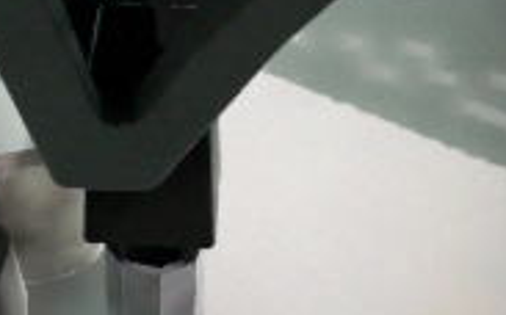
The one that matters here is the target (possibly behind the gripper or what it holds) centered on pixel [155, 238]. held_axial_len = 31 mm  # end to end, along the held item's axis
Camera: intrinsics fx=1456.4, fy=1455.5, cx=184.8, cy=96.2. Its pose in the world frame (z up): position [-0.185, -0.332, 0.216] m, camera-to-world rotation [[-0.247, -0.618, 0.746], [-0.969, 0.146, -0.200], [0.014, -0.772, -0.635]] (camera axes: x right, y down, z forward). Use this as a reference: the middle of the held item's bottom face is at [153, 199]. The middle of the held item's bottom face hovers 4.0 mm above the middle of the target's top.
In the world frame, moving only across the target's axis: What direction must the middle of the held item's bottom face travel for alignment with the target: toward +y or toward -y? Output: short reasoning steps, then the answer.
Move to the right ≈ 0.3 mm, along [-0.23, -0.97, 0.00]
Move further from the camera ≈ -4.2 mm, along [0.97, -0.23, 0.00]
y: 0.3 × -0.97 + -4.2 × -0.23 = 0.7 mm
So: +y

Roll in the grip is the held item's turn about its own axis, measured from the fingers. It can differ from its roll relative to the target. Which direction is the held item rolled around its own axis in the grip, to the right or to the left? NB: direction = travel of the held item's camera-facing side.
left

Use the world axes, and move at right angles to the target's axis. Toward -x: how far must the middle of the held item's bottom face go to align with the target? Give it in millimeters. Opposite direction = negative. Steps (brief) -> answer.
Move to the right ≈ 0.3 mm, along [-0.23, -0.97, 0.00]
Move further from the camera ≈ -4.2 mm, along [0.97, -0.23, 0.00]
x: 0.3 × -0.23 + -4.2 × 0.97 = -4.1 mm
So: 4.1

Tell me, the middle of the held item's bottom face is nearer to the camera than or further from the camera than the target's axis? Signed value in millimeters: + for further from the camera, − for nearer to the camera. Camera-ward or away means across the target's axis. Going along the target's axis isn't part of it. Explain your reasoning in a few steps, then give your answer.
Bottom at [153, 199], target at [155, 238]
Gap along the axis ≈ 4.0 mm
Pushed straight on, it lands at [153, 218]
Its miss has a component of 19.7 px further from the camera
Scale that way ≈ 4.67 px/mm
Offset = 19.7 / 4.67 = 4.2 mm
So: 4.2

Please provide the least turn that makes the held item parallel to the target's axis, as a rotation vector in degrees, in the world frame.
[0, 0, 0]

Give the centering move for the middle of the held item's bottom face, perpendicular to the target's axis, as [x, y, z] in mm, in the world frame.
[-4.2, 0.7, 0.0]
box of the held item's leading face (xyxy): [81, 153, 221, 249]
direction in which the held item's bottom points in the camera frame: [-0.01, 0.77, 0.64]
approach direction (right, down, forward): [-0.01, 0.77, 0.64]
